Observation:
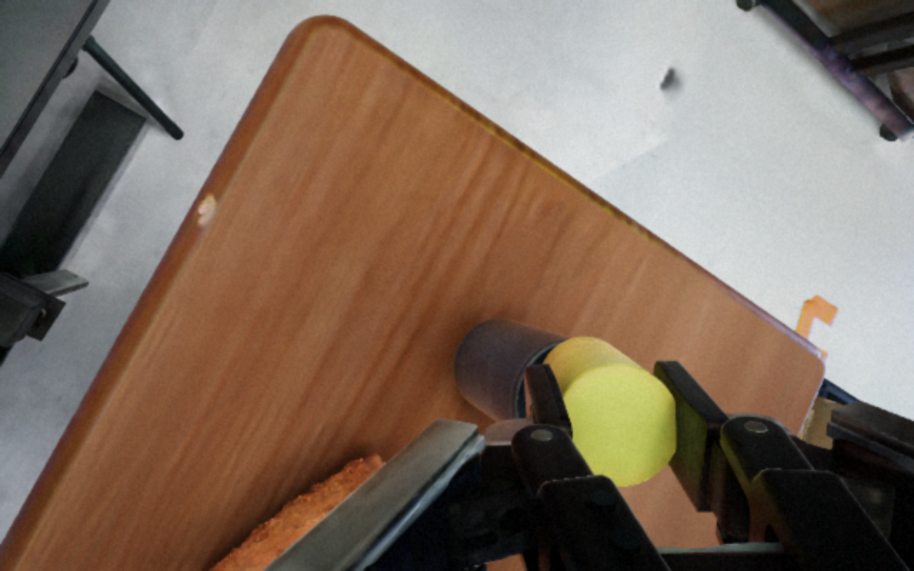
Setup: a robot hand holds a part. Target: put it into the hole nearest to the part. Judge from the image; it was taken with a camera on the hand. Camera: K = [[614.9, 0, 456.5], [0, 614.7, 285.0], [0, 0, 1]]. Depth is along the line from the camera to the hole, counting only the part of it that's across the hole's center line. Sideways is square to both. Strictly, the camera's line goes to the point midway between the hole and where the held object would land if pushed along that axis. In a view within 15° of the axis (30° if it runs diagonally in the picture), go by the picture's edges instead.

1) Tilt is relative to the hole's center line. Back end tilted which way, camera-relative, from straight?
Toward the camera.
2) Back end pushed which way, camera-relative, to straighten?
Away from the camera.
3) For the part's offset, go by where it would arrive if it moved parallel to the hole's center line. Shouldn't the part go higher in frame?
No
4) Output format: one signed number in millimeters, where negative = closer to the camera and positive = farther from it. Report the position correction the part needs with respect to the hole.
9.9
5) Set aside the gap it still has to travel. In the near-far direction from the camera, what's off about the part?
It's too near the camera.
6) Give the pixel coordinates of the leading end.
(584, 380)
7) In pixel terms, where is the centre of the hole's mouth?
(567, 398)
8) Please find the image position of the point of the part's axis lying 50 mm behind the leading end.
(611, 416)
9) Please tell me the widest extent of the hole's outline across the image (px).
113 px
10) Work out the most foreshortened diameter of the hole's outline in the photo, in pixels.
94 px
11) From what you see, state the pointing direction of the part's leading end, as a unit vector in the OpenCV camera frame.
[0.07, -0.03, 1.00]
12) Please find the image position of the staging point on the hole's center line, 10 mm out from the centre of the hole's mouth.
(582, 405)
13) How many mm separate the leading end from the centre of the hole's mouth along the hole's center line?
18.5 mm
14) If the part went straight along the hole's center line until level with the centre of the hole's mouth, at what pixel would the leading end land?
(555, 368)
